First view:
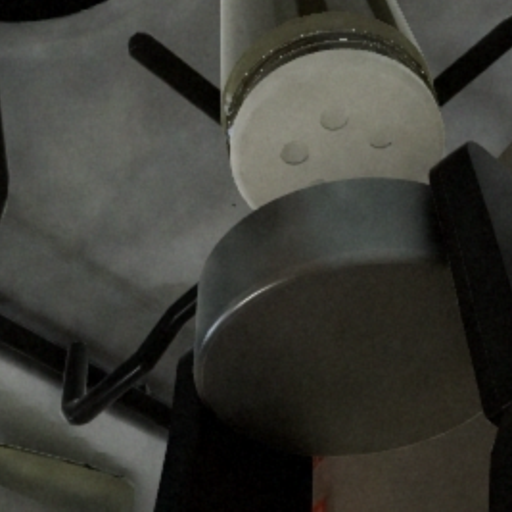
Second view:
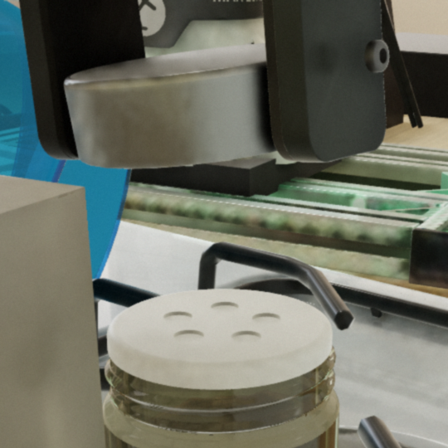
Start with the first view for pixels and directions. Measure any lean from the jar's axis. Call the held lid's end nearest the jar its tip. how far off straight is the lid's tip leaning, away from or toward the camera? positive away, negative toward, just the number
-8°

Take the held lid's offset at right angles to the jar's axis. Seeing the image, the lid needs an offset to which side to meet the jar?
The right

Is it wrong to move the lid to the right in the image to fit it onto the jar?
No

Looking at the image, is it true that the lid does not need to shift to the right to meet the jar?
No

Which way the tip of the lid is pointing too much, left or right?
It points too much to the right.

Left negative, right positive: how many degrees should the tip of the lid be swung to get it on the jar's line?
-3°

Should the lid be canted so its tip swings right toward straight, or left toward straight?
Left
